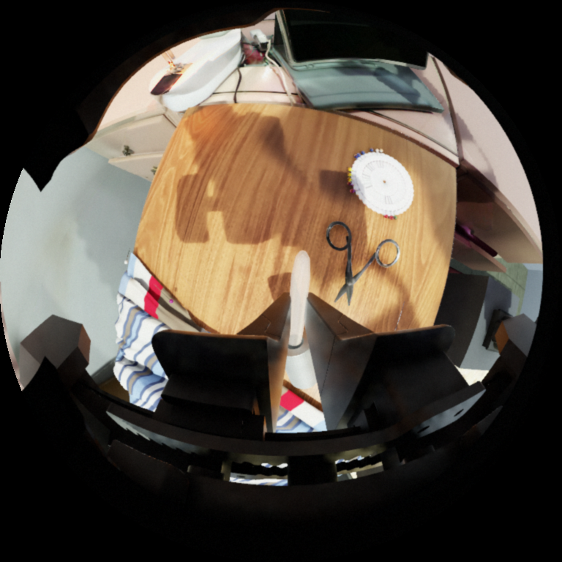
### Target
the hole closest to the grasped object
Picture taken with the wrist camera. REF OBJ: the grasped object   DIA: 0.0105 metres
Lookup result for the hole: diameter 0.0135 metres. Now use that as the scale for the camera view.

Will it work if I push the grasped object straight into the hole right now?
Not yet. Swing the grasped object's back end 13° to the left and 12° away from the viewer, pivoting on its leading end. Then push it straight in.
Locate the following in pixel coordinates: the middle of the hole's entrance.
(294, 341)
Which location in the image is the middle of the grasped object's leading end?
(293, 339)
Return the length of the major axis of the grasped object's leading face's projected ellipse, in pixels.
16 px
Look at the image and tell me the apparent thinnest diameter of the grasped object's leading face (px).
13 px
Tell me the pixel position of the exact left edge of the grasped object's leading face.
(286, 340)
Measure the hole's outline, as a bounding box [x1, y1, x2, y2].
[284, 334, 303, 349]
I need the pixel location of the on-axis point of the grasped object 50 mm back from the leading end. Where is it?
(300, 283)
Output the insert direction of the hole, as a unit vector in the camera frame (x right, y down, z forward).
[0.24, 0.84, 0.48]
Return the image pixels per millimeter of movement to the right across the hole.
1.5
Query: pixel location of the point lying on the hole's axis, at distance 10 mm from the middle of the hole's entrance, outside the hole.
(291, 331)
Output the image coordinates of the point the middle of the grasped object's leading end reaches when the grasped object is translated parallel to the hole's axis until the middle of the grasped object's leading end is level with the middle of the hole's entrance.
(294, 341)
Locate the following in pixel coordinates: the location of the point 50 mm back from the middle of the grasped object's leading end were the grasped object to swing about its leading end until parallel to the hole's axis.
(275, 276)
